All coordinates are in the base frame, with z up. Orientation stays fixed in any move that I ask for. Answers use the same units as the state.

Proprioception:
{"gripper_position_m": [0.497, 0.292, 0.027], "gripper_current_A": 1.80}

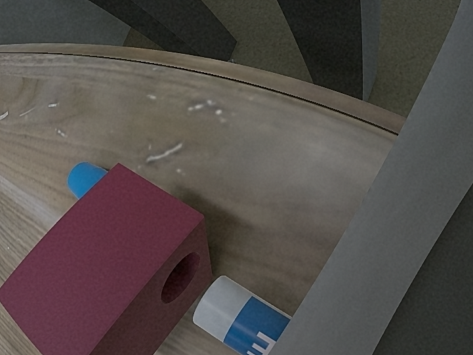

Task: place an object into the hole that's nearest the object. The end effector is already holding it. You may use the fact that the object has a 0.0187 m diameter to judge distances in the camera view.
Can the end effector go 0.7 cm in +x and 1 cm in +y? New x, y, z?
[0.504, 0.302, 0.027]

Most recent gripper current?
1.80 A
